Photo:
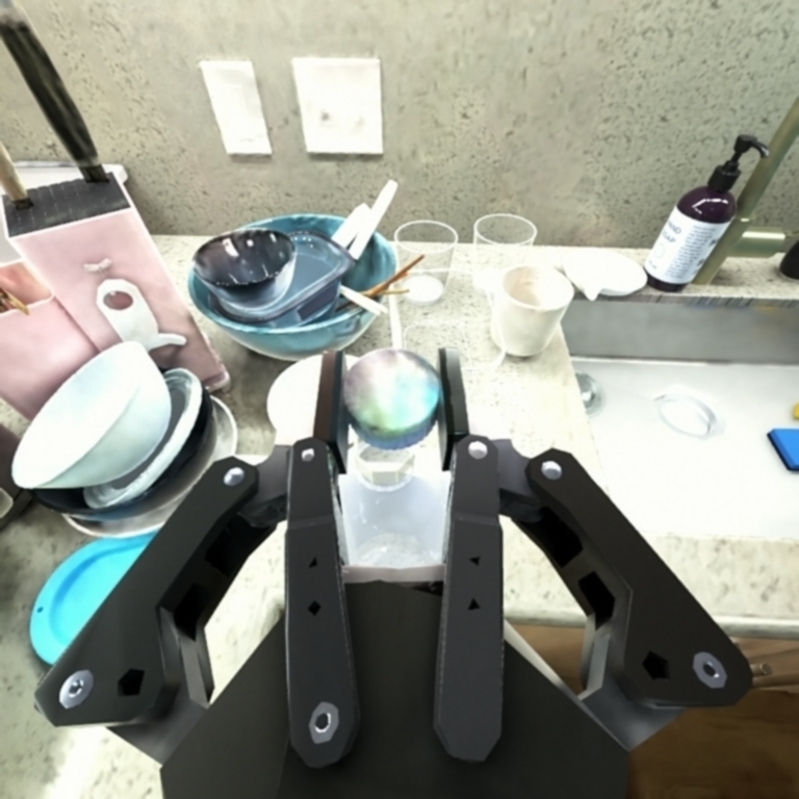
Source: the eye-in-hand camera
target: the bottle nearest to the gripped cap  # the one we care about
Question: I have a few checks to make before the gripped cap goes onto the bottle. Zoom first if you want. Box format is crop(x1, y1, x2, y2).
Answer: crop(320, 330, 540, 550)
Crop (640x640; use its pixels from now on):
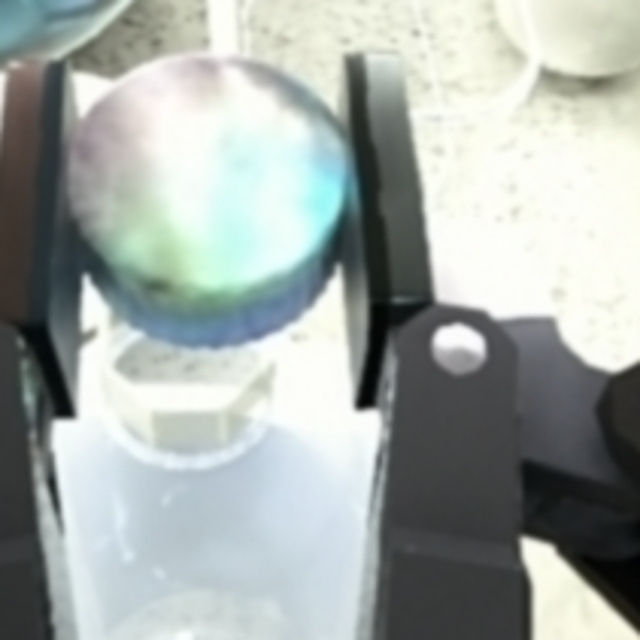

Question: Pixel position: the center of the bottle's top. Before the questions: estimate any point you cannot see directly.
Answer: [185, 331]

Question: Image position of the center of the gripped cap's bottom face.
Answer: [210, 227]

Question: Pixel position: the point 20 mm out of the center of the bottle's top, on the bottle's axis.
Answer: [181, 254]

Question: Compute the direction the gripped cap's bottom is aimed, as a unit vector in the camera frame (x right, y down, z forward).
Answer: [-0.01, 0.50, 0.87]

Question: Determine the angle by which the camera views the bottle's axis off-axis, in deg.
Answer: 32 degrees

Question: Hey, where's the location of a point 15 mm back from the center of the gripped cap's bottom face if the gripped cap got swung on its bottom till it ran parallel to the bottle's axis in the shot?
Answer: [209, 148]

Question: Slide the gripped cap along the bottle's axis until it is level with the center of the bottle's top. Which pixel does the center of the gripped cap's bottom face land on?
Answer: [213, 366]

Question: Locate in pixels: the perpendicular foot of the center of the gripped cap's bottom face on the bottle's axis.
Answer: [178, 190]

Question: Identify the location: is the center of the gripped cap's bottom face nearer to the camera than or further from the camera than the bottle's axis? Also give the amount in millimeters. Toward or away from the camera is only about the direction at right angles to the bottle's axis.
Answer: Nearer, 6.2 mm

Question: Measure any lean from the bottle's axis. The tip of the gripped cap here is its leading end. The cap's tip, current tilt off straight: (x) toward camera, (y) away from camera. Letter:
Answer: y

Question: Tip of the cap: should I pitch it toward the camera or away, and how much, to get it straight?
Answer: Toward, 9°

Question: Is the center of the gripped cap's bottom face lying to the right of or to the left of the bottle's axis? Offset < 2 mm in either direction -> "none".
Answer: Right

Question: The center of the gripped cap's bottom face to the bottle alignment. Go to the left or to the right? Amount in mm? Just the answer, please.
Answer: Left, 4.0 mm
